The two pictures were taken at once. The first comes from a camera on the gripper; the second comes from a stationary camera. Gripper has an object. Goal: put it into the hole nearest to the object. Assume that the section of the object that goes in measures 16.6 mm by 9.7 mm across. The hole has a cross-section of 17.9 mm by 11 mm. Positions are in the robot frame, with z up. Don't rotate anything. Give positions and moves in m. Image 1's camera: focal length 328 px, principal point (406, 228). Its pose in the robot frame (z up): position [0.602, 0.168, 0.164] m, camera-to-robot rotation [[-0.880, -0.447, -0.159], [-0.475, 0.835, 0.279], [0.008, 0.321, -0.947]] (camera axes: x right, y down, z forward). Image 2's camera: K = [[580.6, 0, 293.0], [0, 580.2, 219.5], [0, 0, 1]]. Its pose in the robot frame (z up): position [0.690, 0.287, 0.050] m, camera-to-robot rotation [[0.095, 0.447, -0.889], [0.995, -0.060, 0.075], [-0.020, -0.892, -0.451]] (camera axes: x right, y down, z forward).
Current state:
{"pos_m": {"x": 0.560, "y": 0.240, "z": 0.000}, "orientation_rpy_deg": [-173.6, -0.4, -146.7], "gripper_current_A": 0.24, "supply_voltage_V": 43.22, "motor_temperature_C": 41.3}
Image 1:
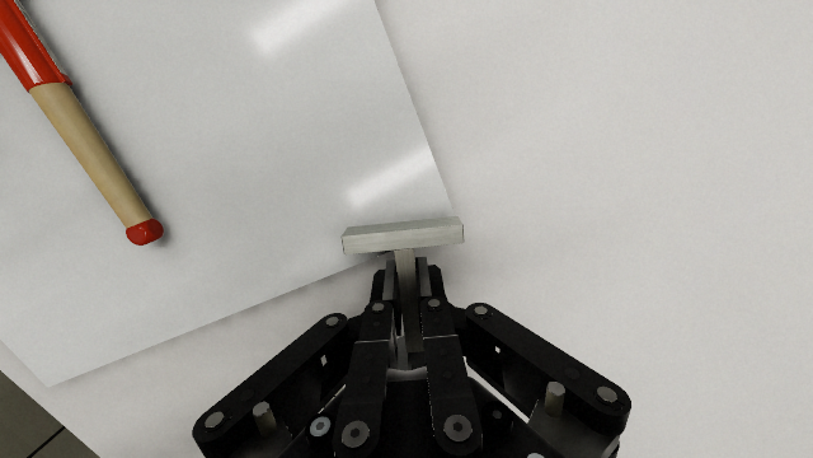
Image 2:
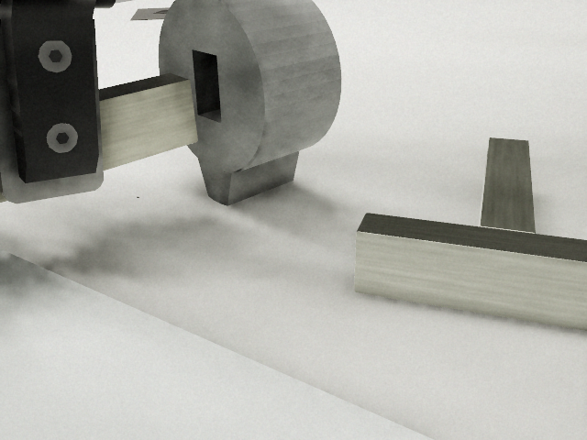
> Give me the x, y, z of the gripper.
{"x": 0.560, "y": 0.240, "z": 0.000}
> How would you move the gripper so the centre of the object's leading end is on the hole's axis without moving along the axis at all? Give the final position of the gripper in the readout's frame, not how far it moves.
{"x": 0.560, "y": 0.240, "z": 0.004}
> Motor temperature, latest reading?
41.3 C
